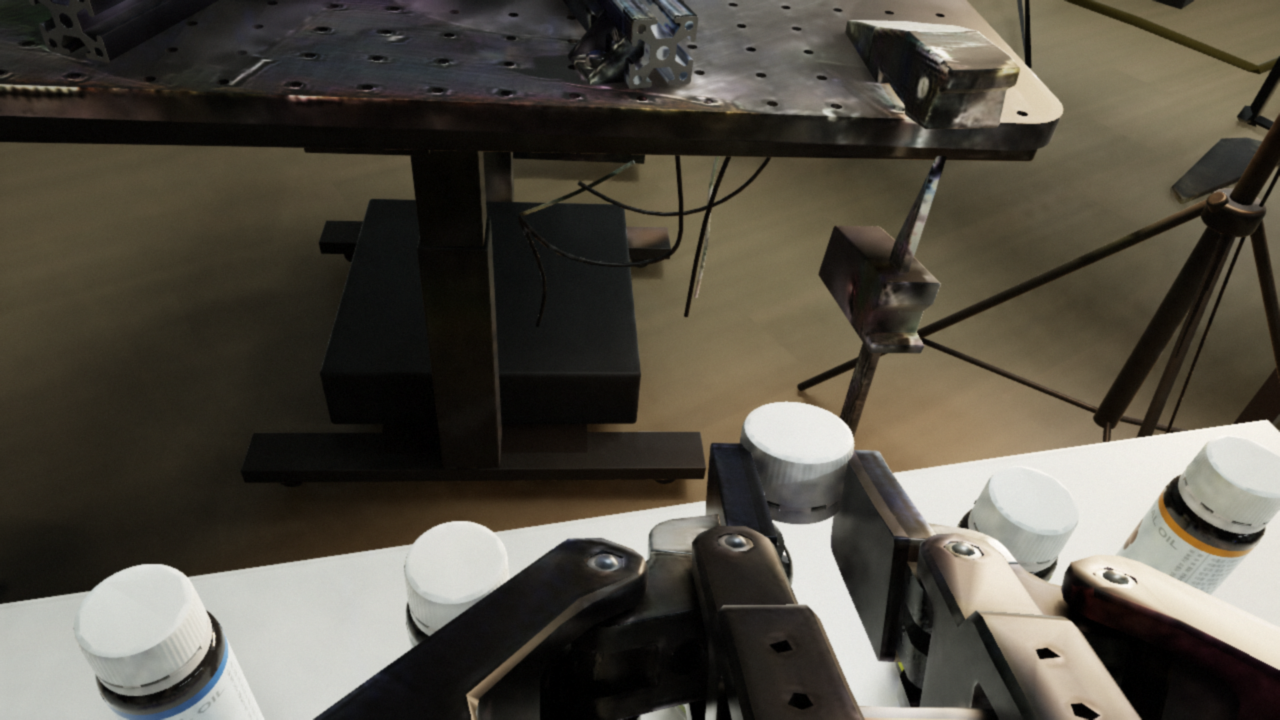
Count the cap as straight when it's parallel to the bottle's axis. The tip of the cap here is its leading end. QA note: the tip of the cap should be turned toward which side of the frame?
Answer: Left
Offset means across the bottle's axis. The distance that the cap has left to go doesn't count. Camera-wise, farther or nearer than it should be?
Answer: Nearer
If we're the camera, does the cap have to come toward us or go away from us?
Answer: away from us
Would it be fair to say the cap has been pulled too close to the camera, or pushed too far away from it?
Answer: pulled
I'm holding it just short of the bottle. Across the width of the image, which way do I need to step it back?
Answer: To the left.
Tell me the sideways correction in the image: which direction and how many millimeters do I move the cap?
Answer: Left, 5 mm
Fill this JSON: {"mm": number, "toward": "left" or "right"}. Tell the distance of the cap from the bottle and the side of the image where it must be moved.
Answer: {"mm": 5, "toward": "left"}
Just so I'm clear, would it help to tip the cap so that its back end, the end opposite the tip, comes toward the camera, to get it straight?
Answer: Yes
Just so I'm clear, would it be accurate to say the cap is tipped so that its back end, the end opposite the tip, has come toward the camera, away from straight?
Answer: No
